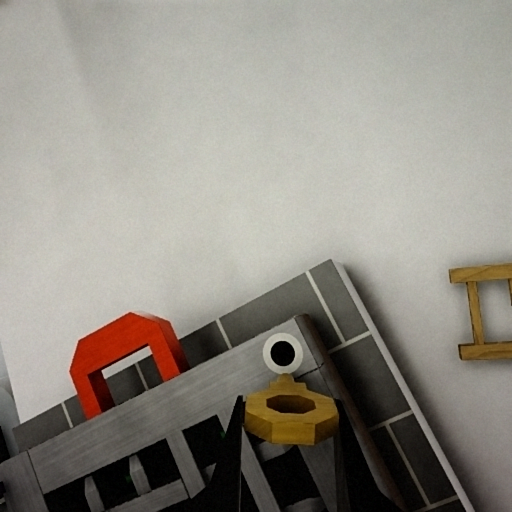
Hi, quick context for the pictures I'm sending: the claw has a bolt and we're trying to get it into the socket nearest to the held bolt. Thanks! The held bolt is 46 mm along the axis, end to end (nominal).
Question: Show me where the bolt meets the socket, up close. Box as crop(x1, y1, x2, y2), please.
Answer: crop(220, 330, 330, 440)
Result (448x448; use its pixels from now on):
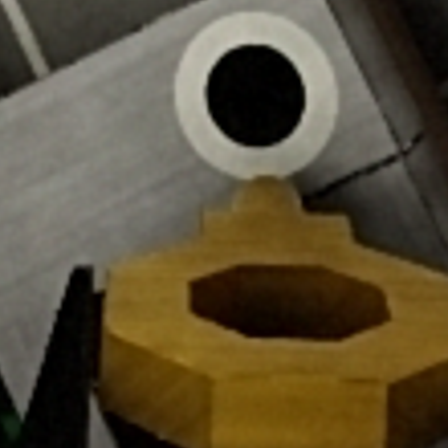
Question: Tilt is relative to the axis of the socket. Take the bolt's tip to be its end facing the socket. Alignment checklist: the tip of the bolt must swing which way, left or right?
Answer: right
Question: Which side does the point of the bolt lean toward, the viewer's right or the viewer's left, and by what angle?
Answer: The viewer's left, 16°
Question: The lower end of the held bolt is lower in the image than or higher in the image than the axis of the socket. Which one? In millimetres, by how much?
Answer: Lower, 8 mm
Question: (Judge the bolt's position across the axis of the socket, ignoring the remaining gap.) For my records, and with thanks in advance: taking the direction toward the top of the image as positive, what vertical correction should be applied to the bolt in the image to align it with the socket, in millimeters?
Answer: +8 mm
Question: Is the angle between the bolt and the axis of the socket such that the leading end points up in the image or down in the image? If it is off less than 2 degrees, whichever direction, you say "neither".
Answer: Up
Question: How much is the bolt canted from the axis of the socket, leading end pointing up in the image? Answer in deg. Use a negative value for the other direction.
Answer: +7
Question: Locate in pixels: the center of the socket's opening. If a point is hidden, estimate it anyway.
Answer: [255, 96]
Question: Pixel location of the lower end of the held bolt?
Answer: [264, 194]
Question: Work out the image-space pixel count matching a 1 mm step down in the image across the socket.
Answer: 11.2
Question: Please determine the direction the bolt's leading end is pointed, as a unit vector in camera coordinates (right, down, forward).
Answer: [0.01, -0.06, 1.00]
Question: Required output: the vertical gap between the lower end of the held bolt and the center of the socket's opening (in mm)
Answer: 3 mm
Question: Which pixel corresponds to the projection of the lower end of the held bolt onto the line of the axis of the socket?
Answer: [246, 101]
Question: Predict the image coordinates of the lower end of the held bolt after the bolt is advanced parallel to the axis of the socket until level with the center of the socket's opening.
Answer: [273, 187]
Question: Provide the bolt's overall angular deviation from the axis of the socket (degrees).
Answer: 17 degrees
